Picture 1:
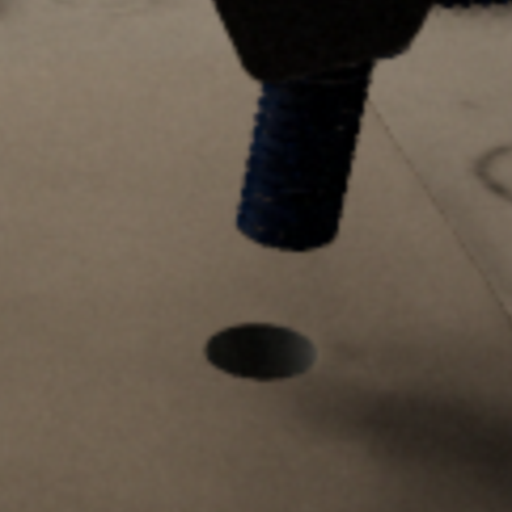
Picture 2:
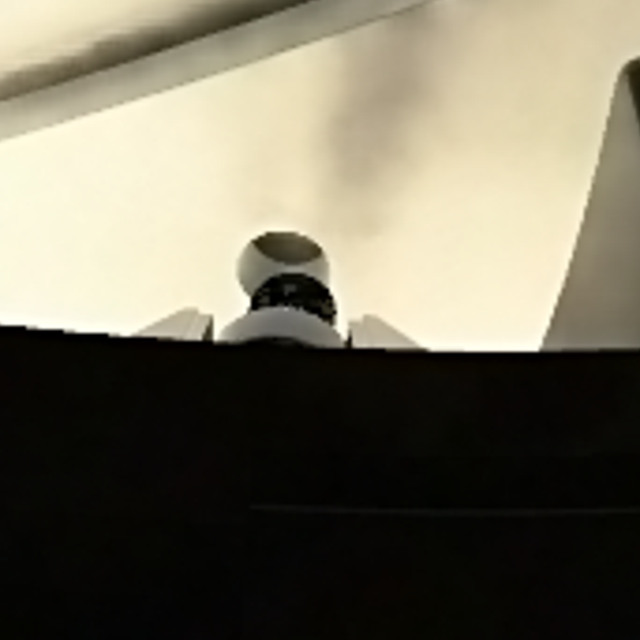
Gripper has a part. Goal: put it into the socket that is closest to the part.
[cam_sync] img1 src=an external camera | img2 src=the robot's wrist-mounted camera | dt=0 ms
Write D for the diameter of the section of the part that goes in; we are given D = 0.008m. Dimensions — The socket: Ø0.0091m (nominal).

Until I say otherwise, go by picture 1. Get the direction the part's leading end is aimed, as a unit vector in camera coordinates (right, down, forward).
[-0.13, 0.89, 0.44]
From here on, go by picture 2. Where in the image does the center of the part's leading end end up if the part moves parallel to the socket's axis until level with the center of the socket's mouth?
x=301, y=254
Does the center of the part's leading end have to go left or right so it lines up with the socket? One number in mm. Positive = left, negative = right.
2
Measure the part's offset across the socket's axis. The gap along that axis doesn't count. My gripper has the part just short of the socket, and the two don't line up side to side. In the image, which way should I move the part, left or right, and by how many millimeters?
Left, 2 mm
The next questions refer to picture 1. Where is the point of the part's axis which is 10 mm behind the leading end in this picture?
x=309, y=115
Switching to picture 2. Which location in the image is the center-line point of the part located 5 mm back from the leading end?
x=289, y=327
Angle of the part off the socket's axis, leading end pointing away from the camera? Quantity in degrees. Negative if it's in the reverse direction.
9
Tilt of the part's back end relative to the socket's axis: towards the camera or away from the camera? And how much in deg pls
9° towards
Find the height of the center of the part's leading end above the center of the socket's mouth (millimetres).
13
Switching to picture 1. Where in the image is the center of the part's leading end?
x=286, y=228
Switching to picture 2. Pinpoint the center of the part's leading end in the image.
x=293, y=310
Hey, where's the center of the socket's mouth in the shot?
x=283, y=271
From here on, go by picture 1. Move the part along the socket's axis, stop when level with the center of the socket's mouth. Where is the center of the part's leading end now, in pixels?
x=281, y=364
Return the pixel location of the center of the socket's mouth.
x=261, y=350
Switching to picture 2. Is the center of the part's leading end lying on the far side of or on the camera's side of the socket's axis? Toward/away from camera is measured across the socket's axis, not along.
Camera's side
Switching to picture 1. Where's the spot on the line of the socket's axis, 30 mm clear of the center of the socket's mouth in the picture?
x=271, y=9
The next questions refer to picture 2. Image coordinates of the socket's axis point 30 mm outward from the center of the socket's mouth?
x=257, y=418
